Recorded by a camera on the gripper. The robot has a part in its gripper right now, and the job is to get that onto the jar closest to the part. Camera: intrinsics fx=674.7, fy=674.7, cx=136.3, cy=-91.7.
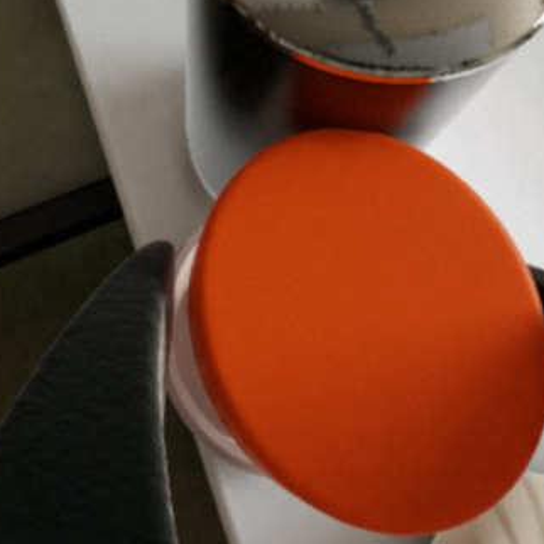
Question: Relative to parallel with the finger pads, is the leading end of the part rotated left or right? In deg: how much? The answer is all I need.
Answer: 0.0 deg

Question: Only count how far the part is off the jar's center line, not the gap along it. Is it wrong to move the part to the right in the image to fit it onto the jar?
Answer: Yes

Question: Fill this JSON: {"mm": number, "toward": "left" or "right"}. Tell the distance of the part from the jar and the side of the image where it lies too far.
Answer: {"mm": 8.1, "toward": "right"}

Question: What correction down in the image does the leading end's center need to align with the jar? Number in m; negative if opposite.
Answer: -0.0012

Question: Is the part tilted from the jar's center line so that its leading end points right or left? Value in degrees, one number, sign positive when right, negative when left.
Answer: -3.2

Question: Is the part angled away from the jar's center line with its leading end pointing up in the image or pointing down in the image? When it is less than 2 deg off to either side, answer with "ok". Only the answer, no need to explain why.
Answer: ok

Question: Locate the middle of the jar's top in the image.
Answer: (274, 324)

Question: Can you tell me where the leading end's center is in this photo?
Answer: (342, 312)

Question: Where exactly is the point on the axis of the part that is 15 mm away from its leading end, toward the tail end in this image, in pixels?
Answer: (365, 302)

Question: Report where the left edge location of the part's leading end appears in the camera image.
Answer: (187, 312)

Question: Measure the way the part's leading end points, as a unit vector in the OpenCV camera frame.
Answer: [0.00, 0.59, 0.81]

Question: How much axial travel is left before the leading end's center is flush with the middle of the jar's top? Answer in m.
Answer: Hard to tell when looking along the axis: probably 0.0280 to 0.0460 m. A side view would settle it.

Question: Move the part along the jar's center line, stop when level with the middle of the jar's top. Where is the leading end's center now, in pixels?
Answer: (311, 330)

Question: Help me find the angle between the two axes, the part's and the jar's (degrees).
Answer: 3.2 deg
